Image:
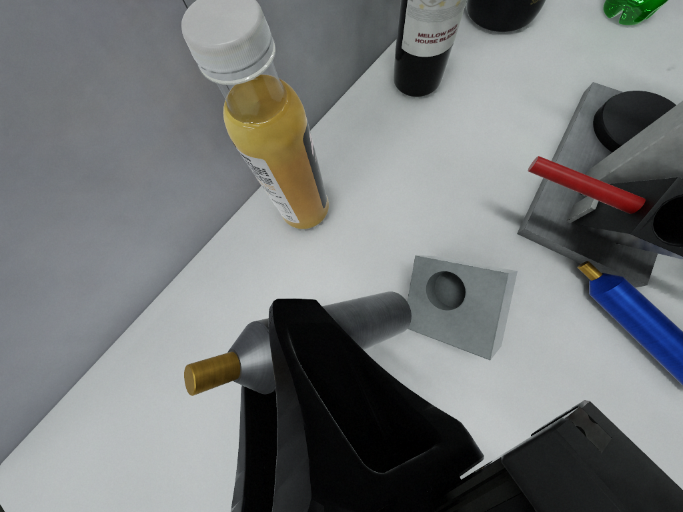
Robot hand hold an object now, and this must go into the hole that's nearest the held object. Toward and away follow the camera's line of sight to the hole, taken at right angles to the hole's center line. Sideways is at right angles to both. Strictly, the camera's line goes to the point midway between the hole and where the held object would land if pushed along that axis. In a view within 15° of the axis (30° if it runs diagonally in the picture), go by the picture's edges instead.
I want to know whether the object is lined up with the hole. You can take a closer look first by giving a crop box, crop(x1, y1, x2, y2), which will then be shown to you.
crop(330, 220, 510, 400)
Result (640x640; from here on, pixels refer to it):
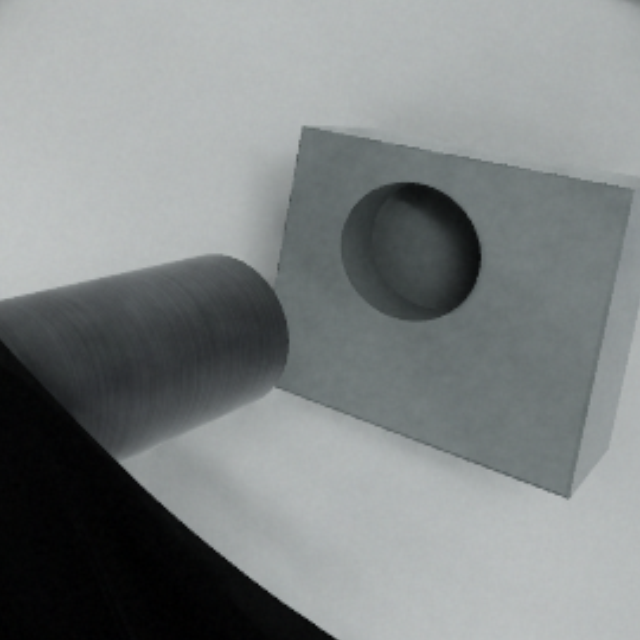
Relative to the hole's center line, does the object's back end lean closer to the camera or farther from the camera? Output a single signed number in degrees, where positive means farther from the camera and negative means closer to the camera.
+3
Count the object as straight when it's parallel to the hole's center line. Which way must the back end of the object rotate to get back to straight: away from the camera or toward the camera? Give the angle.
Toward the camera, 3°
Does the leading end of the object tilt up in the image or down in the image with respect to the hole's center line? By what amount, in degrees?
up, 1°
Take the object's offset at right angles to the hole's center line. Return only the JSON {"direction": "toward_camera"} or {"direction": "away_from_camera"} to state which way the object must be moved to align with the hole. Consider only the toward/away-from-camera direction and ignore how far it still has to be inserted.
{"direction": "toward_camera"}
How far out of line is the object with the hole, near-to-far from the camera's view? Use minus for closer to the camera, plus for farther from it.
+21.6 mm
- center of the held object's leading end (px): (224, 328)
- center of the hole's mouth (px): (407, 251)
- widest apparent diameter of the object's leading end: 156 px
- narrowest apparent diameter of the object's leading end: 125 px
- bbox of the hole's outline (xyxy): [341, 182, 480, 321]
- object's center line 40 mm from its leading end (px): (86, 374)
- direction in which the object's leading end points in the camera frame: [0.68, -0.03, 0.74]
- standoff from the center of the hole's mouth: 43.4 mm
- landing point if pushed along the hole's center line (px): (322, 298)
